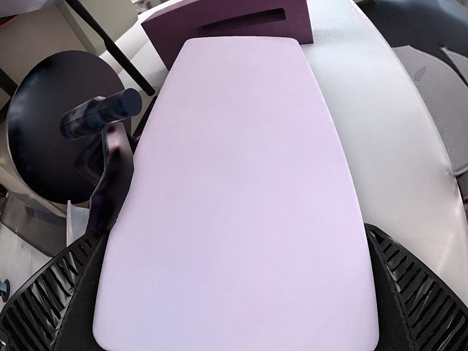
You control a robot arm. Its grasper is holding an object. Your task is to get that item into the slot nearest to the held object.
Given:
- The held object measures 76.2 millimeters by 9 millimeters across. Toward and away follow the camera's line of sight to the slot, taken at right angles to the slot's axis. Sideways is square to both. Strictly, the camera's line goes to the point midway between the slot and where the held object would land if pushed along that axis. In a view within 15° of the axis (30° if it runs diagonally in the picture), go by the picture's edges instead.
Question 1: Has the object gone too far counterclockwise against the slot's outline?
No
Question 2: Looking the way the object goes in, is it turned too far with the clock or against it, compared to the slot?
With it
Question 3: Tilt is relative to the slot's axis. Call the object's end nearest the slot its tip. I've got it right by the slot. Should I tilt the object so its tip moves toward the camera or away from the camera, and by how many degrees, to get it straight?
Tip toward the camera, 7°
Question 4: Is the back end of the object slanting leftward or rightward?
It slants rightward.
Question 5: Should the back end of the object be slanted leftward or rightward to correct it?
It should be slanted leftward.
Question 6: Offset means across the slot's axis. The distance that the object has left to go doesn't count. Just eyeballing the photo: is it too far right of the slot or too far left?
It's too far right.
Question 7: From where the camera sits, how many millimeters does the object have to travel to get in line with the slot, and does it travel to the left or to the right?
8.4 mm, to the left
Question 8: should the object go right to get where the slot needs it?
no
